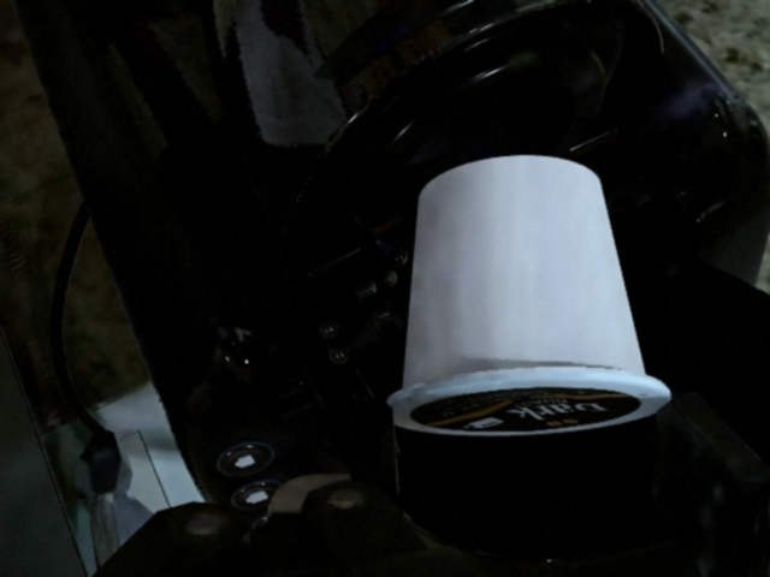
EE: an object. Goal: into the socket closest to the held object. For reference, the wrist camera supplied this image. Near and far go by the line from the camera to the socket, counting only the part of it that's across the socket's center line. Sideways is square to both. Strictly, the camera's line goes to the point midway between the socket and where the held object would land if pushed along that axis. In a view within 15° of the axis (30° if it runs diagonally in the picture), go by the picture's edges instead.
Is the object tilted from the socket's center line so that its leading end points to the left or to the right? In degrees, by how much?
right, 26 deg
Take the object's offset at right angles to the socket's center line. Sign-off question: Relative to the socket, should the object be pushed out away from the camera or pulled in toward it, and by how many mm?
Out away from the camera, 16 mm
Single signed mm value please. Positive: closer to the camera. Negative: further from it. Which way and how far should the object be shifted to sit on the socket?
-16
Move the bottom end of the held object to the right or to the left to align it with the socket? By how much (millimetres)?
0 mm
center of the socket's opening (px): x=484, y=159
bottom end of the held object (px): x=508, y=197
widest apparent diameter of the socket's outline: 213 px
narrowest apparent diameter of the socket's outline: 90 px
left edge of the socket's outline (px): x=397, y=218
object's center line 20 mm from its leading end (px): x=515, y=292
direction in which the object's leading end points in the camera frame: [-0.02, -0.95, 0.32]
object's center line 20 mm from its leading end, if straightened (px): x=562, y=278
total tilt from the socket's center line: 27 deg
